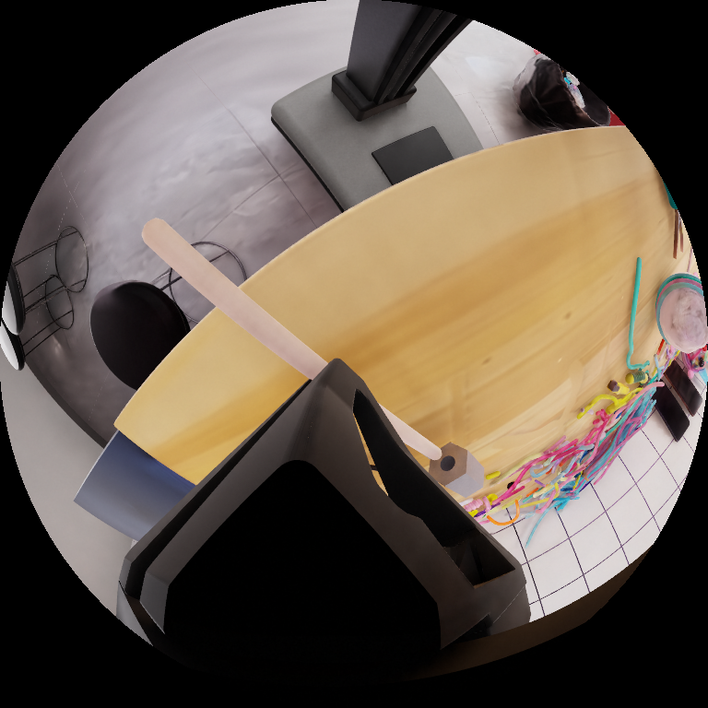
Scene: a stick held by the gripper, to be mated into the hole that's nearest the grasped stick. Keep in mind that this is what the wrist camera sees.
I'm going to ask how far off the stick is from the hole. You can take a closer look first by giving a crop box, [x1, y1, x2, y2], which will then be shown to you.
[380, 400, 480, 500]
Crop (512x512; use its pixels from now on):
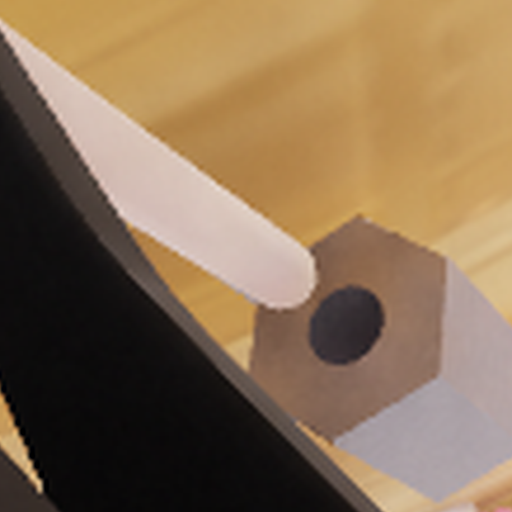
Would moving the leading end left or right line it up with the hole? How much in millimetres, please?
right, 3.6 mm
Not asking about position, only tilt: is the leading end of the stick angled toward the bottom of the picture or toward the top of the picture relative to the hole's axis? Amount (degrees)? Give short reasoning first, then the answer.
Leading end at (294, 283)
30 mm back along its center line: (177, 201)
If it were straight, that would be at (170, 183)
The difference has a component of 19.7 px toward the bottom of the picture
At about 8.77 px/mm, that's 19.7 / 8.77 = 2.2 mm
Its back end leans asin(2.2 / 30) = 4° that way, so its leading end points toward the top of the picture
=> up, 4°
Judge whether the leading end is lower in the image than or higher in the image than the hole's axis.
higher
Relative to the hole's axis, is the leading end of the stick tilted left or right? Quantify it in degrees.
left, 1°
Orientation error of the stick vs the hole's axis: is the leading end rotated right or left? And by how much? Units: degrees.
left, 1°
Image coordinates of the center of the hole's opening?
(345, 325)
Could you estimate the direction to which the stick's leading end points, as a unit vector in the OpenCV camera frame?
[0.63, 0.57, 0.53]
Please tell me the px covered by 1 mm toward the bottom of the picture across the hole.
7.9
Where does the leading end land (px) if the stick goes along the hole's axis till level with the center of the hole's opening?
(307, 294)
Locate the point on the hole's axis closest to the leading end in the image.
(333, 315)
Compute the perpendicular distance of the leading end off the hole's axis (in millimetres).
6.7 mm
